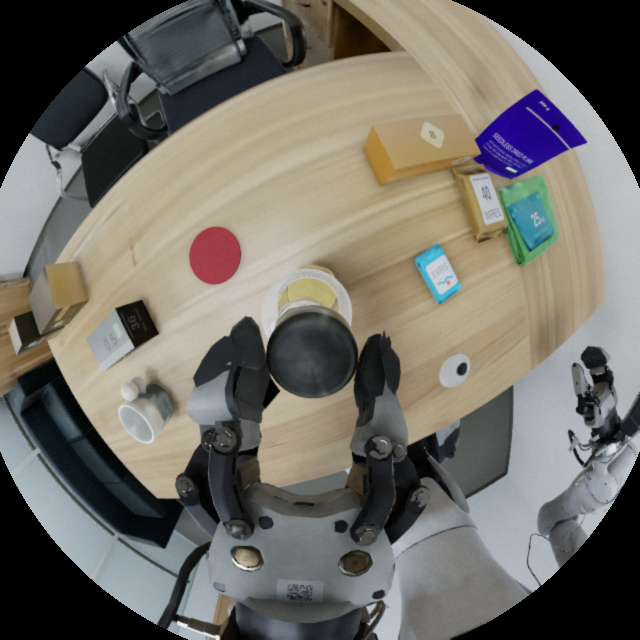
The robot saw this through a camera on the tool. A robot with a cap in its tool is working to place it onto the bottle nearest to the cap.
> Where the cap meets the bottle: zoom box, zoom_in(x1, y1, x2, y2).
zoom_in(240, 250, 410, 420)
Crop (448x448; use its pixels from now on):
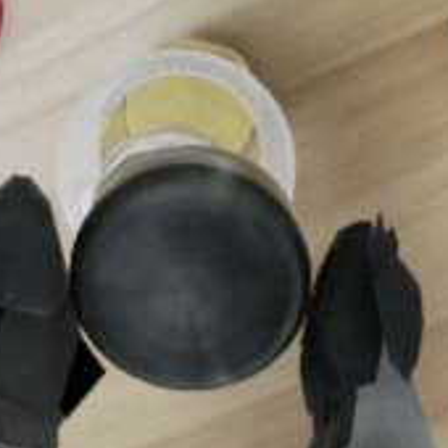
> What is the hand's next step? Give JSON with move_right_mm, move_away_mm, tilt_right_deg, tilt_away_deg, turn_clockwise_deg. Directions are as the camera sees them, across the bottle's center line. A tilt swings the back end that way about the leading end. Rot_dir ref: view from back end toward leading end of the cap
{"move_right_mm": -5.8, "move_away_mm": 1.9, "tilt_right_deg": 1, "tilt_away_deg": -1, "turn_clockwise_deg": 0}
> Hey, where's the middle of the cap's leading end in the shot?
x=193, y=251
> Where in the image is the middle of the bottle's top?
x=167, y=226
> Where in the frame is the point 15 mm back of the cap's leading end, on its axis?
x=189, y=283
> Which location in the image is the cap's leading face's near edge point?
x=207, y=144
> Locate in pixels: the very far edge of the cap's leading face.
x=180, y=345
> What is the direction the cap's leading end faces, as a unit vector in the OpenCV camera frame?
[0.01, -0.26, 0.97]
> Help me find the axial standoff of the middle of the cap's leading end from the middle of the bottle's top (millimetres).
18 mm
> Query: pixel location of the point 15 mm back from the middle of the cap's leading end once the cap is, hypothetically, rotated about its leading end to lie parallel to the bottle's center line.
x=191, y=282
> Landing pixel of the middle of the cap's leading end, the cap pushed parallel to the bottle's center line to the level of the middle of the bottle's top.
x=195, y=221
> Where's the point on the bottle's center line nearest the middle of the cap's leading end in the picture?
x=161, y=256
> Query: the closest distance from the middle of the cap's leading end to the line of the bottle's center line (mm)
6 mm
